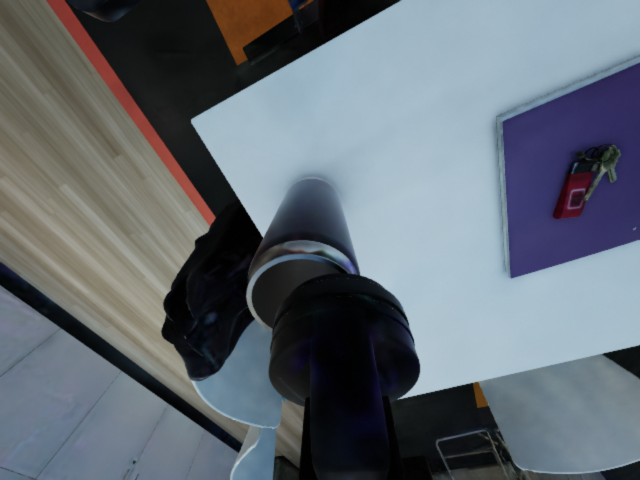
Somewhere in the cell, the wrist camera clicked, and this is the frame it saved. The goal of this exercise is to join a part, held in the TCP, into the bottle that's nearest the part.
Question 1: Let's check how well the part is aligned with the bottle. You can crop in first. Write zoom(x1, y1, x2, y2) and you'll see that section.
zoom(110, 90, 500, 480)
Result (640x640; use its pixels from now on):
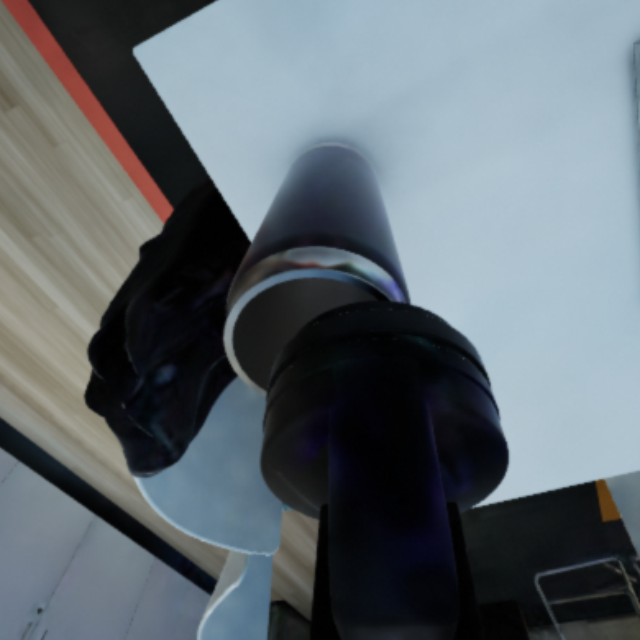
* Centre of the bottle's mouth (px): [316, 348]
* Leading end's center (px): [374, 369]
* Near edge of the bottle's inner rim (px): [313, 277]
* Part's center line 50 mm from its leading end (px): [387, 523]
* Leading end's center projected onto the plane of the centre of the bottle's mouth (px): [372, 345]
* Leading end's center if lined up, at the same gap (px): [314, 372]
